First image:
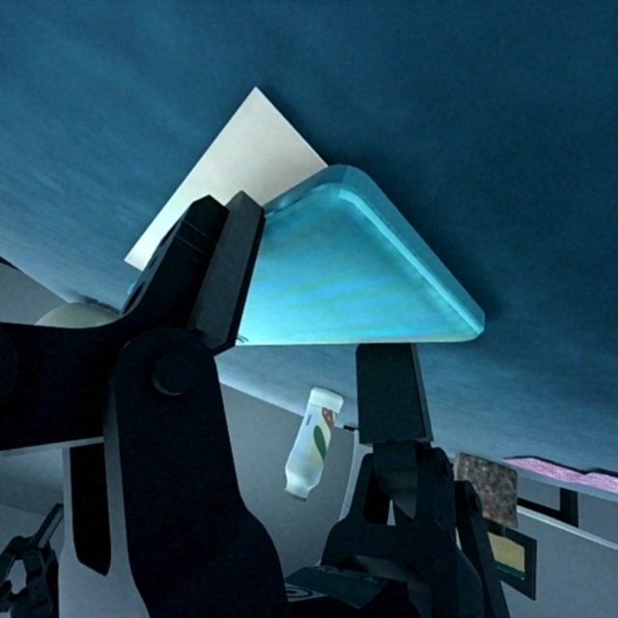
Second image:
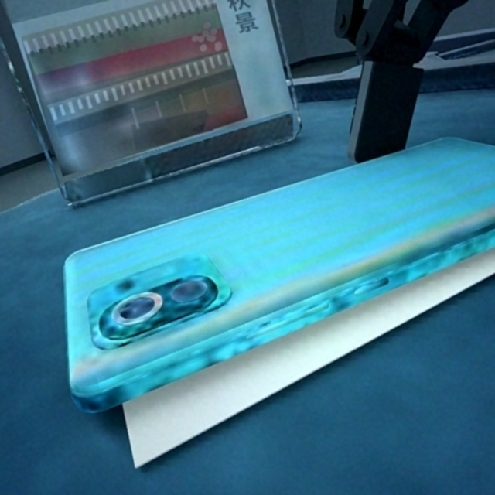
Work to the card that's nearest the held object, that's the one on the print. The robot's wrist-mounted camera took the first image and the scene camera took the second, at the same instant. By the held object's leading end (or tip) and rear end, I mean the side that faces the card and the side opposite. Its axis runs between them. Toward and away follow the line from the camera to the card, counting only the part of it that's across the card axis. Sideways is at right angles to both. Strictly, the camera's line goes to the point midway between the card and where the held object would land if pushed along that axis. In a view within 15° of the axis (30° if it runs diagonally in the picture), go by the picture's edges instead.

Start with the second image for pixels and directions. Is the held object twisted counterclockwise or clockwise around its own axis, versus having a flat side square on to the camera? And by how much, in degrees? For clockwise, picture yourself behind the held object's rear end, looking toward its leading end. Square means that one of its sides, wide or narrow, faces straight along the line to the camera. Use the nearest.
26° counterclockwise
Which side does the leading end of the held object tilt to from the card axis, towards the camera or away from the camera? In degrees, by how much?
2° away
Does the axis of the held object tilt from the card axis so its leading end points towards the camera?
No
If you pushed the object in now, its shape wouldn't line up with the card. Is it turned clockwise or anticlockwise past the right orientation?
It's turned clockwise past it.
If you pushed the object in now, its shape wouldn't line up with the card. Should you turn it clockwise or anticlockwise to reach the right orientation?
Turn it anticlockwise.
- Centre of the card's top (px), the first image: (255, 287)
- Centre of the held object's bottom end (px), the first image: (253, 296)
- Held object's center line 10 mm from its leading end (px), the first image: (244, 317)
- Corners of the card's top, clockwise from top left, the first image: (238, 50), (478, 333), (259, 338), (122, 260)
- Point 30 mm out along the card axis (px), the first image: (224, 351)
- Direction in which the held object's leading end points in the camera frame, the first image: [0.28, -0.88, 0.38]
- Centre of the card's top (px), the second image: (322, 248)
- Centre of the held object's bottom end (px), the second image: (322, 237)
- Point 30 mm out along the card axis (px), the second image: (307, 159)
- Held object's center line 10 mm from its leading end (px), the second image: (319, 209)
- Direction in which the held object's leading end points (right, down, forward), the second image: [0.18, 0.86, 0.47]
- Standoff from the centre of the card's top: 4.2 mm
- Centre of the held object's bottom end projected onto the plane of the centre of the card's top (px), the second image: (324, 248)
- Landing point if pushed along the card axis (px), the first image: (257, 288)
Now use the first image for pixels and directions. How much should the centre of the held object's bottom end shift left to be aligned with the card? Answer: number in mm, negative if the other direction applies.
0.7
